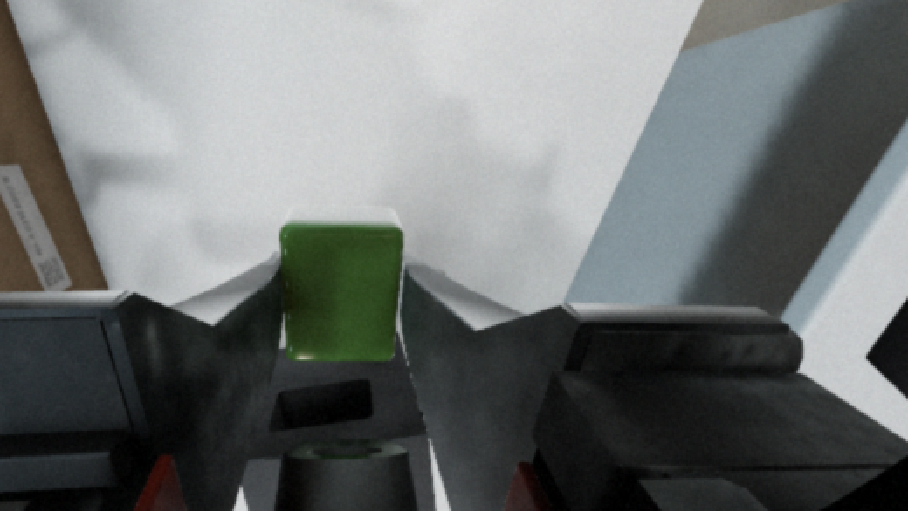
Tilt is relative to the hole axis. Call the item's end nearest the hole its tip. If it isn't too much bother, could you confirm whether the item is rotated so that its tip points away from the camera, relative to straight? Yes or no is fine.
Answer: Yes
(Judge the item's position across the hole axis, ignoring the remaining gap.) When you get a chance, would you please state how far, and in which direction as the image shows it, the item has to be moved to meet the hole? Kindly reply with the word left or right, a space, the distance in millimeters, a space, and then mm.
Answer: left 10 mm
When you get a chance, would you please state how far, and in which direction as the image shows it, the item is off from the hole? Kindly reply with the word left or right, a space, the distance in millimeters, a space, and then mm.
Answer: right 10 mm
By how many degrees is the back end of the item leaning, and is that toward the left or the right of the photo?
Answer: 8°, toward the right.
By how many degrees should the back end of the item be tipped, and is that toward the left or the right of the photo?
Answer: 8°, toward the left.
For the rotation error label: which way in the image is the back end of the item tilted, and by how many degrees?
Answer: Right, 8°
